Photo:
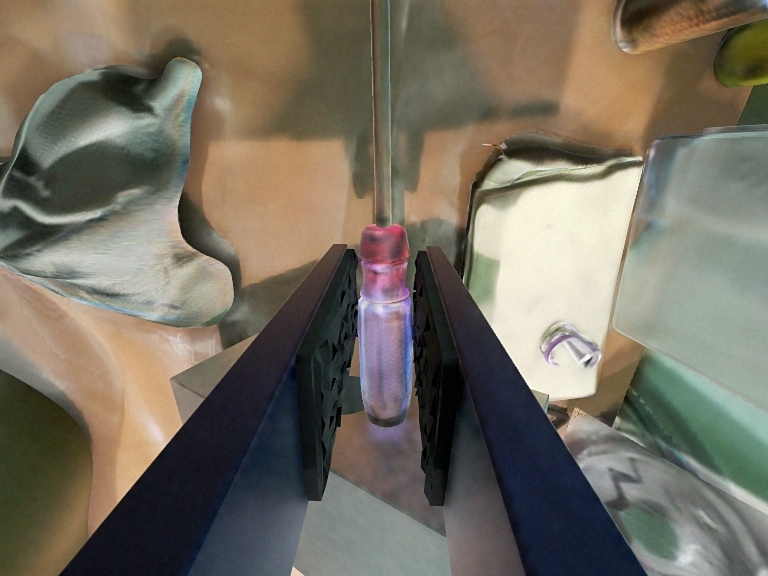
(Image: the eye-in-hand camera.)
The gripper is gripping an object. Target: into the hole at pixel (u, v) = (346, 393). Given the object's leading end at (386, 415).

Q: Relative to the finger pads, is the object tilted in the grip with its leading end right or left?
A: Right

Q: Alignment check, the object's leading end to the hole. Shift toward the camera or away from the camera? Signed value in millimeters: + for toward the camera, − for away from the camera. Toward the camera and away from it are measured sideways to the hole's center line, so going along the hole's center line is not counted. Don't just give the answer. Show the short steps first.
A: Leading end at (386, 415), hole at (346, 393)
Gap along the axis ≈ 1.4 mm
Pushed straight in, it lands at (387, 419)
Its miss has a component of 28.4 px toward the camera
Scale that way ≈ 2.11 px/mm
Offset = 28.4 / 2.11 = 13.5 mm
Answer: -13.5

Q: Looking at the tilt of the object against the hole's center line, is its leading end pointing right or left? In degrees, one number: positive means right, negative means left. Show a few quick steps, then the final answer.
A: Leading end at (386, 415)
50 mm back along its center line: (384, 254)
If it were straight, that would be at (382, 254)
The difference has a component of 1.6 px right
At about 4.02 px/mm, that's 1.6 / 4.02 = 0.4 mm
Its back end leans asin(0.4 / 50) = 0° that way
Answer: 0

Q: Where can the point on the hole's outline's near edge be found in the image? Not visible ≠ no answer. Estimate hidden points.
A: (346, 414)

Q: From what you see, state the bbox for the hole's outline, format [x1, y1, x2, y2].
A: [316, 376, 376, 414]

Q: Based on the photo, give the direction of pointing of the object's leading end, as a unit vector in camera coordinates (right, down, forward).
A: [0.02, 0.93, 0.36]

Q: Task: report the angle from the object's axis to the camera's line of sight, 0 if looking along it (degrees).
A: 49°
